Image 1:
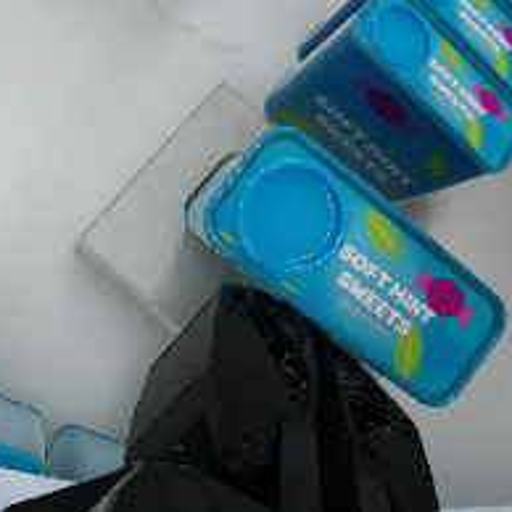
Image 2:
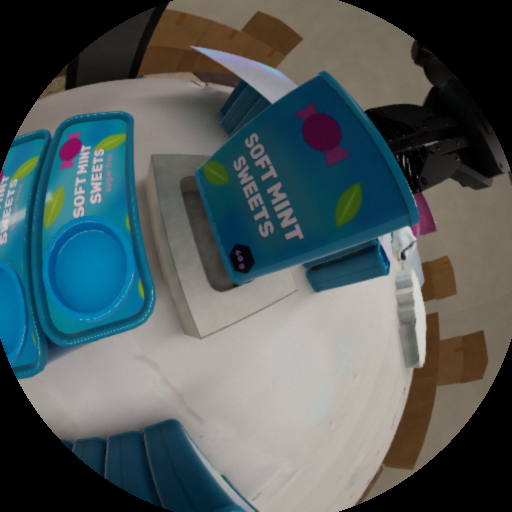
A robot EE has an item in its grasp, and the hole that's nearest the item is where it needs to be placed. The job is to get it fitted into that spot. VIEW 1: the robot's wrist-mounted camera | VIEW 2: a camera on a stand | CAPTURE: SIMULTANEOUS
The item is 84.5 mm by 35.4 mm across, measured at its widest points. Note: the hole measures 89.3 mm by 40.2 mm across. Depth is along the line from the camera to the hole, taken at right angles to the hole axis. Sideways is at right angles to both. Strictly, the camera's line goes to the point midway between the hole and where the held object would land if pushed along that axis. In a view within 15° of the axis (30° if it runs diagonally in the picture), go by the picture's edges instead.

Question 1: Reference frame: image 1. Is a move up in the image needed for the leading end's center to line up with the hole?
Yes
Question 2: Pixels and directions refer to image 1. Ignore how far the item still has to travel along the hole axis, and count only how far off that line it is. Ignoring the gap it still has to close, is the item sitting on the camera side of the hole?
Yes
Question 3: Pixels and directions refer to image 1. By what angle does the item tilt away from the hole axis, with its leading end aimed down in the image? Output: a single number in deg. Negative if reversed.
-6
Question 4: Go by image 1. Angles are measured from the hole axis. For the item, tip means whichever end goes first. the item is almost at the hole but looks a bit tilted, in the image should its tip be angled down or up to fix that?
its tip should be angled down.
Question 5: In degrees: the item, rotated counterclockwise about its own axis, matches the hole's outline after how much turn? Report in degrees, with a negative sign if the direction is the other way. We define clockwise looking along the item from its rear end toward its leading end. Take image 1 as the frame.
-3
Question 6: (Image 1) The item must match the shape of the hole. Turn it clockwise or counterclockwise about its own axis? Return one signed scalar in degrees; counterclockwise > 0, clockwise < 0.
-3
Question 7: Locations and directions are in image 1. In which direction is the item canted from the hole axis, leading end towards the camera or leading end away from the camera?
Away
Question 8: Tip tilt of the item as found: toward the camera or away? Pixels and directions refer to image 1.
As found, the tip is tilted 12° away from the camera.
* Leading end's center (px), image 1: (287, 252)
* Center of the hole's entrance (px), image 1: (287, 248)
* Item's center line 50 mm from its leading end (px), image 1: (318, 261)
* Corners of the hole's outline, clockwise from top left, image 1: (236, 141), (386, 278), (336, 352), (174, 213)
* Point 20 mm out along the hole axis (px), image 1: (306, 243)
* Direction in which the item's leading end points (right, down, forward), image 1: [-0.10, 0.10, 0.99]
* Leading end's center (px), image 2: (229, 220)
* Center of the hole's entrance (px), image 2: (217, 225)
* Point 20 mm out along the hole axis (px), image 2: (230, 211)
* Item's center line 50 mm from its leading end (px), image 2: (291, 182)
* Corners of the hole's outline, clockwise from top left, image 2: (177, 176), (223, 176), (261, 277), (213, 296)
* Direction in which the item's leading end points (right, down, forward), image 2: [-0.73, 0.30, 0.61]
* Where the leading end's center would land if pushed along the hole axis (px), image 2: (223, 226)
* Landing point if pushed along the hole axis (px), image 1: (278, 254)
